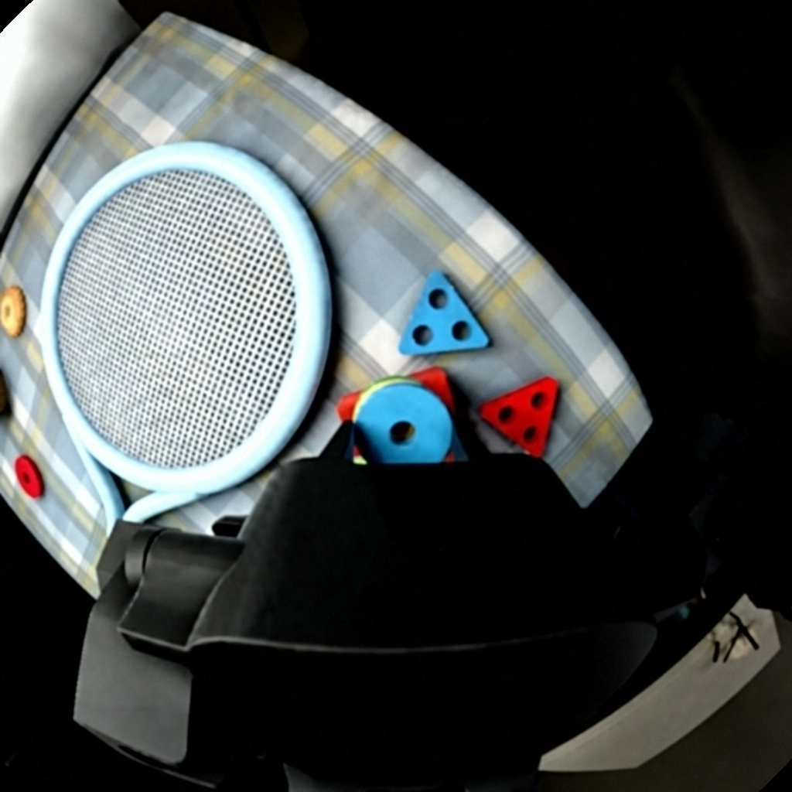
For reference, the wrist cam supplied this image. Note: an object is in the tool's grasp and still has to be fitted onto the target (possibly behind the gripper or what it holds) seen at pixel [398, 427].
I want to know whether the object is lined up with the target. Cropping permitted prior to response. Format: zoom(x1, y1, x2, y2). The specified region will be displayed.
zoom(330, 320, 500, 490)
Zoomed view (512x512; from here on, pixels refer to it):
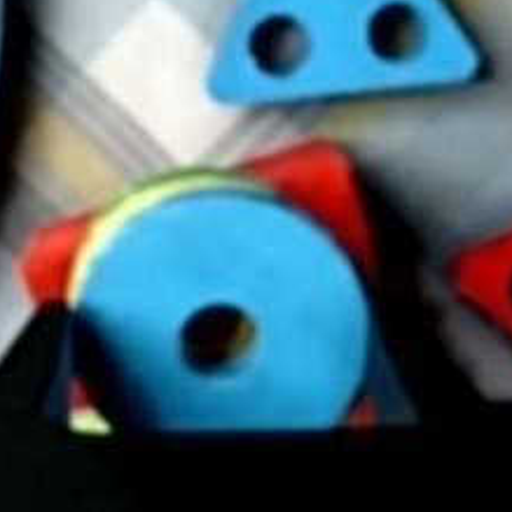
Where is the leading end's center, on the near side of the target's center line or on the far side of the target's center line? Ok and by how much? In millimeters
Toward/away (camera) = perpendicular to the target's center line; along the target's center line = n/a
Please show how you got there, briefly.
Leading end at [219, 324], target at [206, 322]
Gap along the axis ≈ 5.5 mm
Pushed straight on, it lands at [217, 313]
Its miss has a component of 8.0 px to the near side
Scale that way ≈ 6.01 px/mm
Offset = 8.0 / 6.01 = 1.3 mm
Answer: Near side, 1.3 mm
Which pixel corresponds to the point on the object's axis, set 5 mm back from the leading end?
[220, 336]
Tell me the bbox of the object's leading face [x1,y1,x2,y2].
[75, 185, 361, 452]
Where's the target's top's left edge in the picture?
[67, 336]
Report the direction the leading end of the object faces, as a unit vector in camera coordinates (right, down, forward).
[-0.01, -0.26, 0.97]
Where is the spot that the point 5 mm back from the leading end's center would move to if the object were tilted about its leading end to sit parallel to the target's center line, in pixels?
[220, 335]
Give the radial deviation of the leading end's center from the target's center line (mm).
2.3 mm
